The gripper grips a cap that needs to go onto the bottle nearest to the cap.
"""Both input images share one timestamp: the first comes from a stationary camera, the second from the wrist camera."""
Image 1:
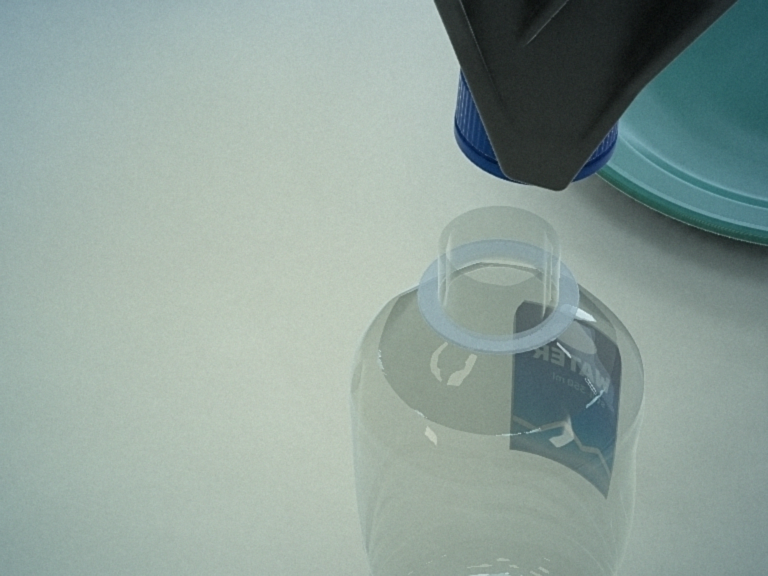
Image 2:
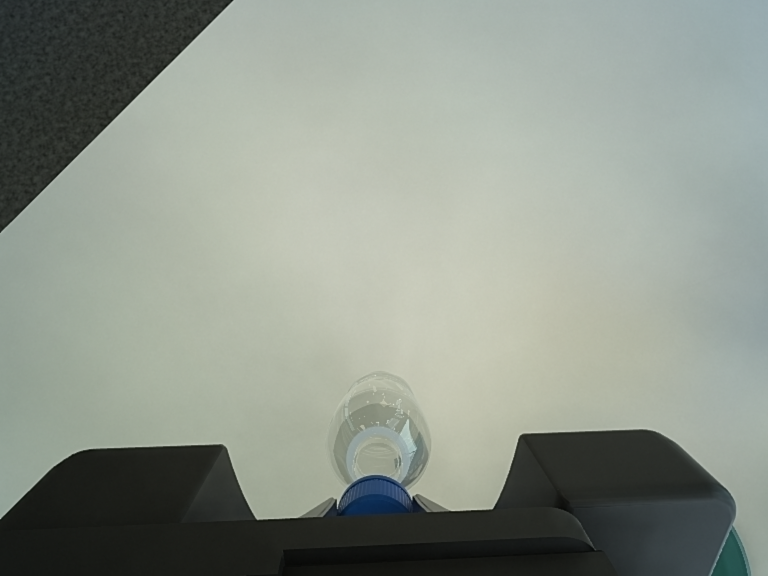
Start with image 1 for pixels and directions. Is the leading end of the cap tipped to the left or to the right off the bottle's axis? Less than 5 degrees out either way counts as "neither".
neither
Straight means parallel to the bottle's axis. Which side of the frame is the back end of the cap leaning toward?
Right
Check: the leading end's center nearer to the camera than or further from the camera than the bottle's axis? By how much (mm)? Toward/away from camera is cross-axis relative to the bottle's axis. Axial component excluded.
0.8 mm further
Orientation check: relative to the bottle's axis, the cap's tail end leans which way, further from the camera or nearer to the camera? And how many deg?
1 degree further
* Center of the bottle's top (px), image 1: [499, 246]
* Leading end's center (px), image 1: [534, 133]
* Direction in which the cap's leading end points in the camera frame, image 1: [-0.04, 0.72, 0.69]
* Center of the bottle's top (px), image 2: [377, 469]
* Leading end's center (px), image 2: [375, 513]
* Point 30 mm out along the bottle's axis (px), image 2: [376, 499]
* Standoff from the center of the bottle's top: 28.0 mm
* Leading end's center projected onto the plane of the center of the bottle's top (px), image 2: [376, 483]
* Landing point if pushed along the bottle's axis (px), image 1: [531, 244]
